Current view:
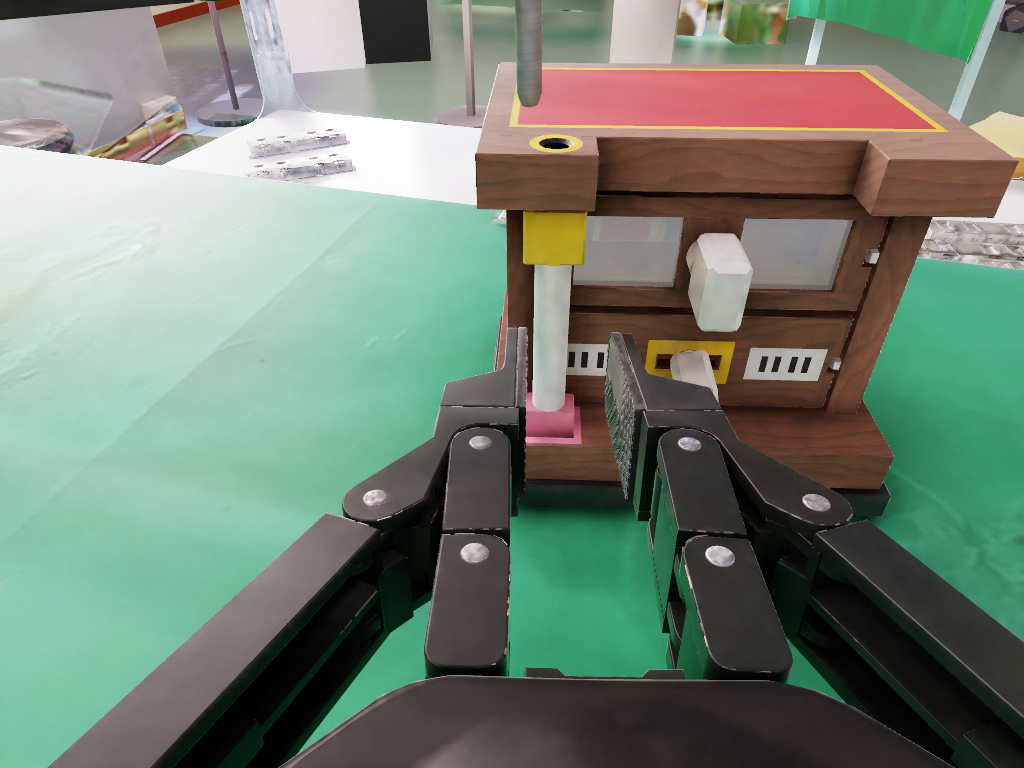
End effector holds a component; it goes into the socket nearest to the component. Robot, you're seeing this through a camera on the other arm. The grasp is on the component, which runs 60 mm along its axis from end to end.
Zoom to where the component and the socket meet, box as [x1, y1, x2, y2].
[410, 0, 640, 230]
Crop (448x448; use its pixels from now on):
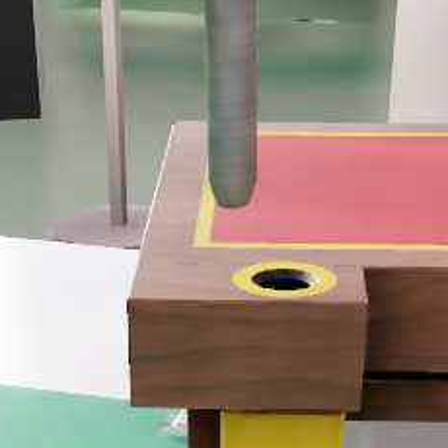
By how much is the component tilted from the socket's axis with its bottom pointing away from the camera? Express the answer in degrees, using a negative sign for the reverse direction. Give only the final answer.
1
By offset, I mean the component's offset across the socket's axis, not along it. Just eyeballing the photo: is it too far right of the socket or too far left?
It's too far left.
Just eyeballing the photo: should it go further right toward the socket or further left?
It should go further right.
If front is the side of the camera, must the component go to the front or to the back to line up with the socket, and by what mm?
To the front, 2.4 mm.
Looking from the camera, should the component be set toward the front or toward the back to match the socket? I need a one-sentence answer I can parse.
It should be set toward the front.
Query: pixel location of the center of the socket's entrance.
[284, 279]
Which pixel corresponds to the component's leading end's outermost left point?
[212, 205]
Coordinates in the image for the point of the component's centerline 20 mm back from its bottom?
[231, 22]
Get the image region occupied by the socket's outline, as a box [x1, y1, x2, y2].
[255, 269, 313, 289]
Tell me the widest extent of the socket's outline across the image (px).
58 px
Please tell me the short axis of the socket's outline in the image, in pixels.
20 px
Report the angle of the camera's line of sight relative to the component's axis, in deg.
73°
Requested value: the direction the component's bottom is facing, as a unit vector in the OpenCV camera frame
[0.03, 0.78, 0.62]
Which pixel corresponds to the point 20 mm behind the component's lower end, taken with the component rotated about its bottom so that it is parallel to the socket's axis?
[235, 21]
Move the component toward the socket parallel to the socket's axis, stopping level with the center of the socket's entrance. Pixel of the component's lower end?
[232, 272]
